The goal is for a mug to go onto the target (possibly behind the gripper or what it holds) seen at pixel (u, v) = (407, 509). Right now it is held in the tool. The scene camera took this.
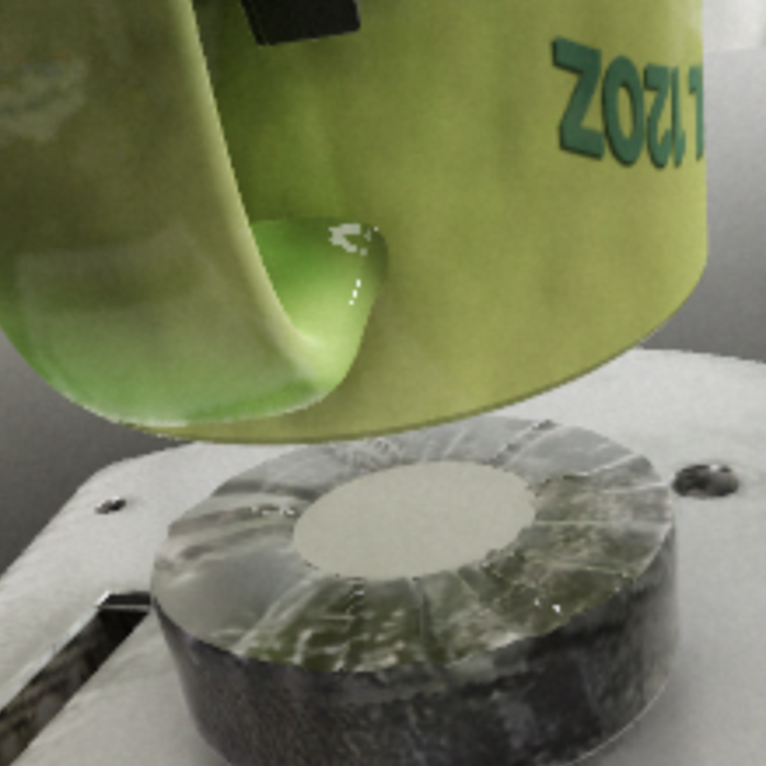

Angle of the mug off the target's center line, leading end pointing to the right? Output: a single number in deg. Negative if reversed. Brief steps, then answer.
Leading end at (374, 276)
20 mm back along its center line: (347, 127)
If it were straight, that would be at (348, 123)
The difference has a component of 1.7 px to the left
At about 7.99 px/mm, that's 1.7 / 7.99 = 0.2 mm
Its back end leans asin(0.2 / 20) = 1° that way, so its leading end points to the right
Answer: 1
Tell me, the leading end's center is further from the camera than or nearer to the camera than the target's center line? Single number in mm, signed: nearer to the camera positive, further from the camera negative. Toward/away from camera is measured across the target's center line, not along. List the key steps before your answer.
Leading end at (374, 276), target at (407, 509)
Gap along the axis ≈ 31.0 mm
Pushed straight on, it lands at (409, 483)
Its miss has a component of 26.0 px further from the camera
Scale that way ≈ 3.1 px/mm
Offset = 26.0 / 3.1 = 8.4 mm
Answer: -8.4
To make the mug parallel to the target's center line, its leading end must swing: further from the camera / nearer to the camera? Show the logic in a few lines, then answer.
If it were straight, the mug would be seen about 76° from end-on
It's seen about 68° from end-on
Its back end leans 76 - 68 = 8° nearer to the camera, so its leading end points further from the camera
Answer: Nearer
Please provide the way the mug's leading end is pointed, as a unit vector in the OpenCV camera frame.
[0.15, 0.84, 0.52]
